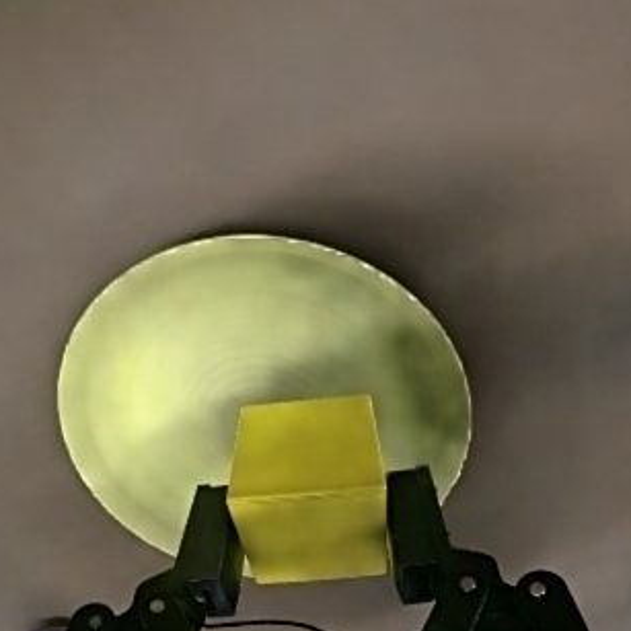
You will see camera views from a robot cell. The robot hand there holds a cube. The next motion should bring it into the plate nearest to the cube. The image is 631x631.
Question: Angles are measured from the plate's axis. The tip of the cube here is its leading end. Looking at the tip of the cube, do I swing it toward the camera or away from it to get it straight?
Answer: Away
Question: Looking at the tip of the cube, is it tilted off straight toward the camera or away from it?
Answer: Toward
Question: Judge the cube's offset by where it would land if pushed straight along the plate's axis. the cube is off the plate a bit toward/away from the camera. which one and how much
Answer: toward, 10.7 mm
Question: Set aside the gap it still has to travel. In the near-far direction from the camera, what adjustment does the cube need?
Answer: Move it farther from the camera.
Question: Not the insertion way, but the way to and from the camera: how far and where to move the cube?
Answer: 10.7 mm farther from the camera
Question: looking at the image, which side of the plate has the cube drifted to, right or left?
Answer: right
